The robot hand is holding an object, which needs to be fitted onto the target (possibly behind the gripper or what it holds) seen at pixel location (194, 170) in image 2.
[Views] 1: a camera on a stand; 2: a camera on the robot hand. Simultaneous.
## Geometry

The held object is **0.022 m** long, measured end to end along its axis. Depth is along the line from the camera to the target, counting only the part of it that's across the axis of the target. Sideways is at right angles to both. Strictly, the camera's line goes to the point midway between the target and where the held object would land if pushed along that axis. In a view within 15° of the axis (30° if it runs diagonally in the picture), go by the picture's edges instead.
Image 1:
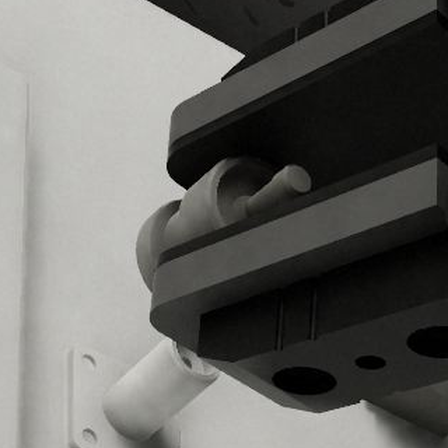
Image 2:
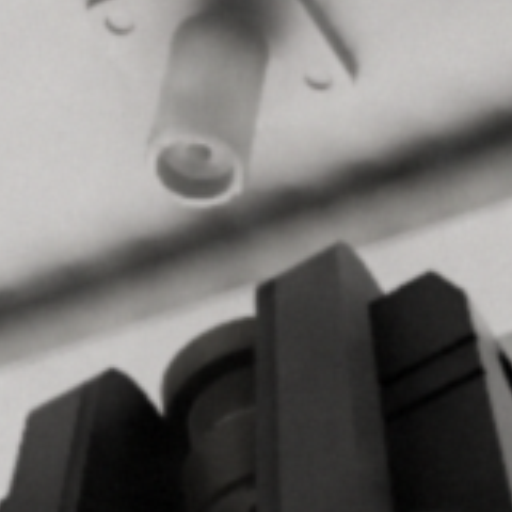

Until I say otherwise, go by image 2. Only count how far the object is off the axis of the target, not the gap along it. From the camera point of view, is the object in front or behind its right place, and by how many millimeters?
Behind, 8 mm
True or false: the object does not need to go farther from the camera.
True
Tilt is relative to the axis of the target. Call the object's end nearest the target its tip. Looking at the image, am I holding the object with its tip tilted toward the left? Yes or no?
Yes
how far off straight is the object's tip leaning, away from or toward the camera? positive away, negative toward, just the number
+5°
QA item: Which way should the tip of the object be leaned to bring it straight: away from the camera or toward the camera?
The tip should be leaned 5° toward the camera.
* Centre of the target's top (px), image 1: x=196, y=353
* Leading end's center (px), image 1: x=189, y=266
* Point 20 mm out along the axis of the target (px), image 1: x=299, y=263
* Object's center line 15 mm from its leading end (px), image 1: x=260, y=209
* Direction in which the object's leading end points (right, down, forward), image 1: [-0.44, 0.38, 0.81]
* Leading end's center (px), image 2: x=255, y=379
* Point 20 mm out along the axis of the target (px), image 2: x=155, y=359
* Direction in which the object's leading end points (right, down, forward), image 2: [-0.14, -0.71, 0.69]
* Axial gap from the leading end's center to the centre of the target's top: 13 mm
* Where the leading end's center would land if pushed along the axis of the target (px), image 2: x=273, y=259
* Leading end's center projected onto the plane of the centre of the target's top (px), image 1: x=124, y=327
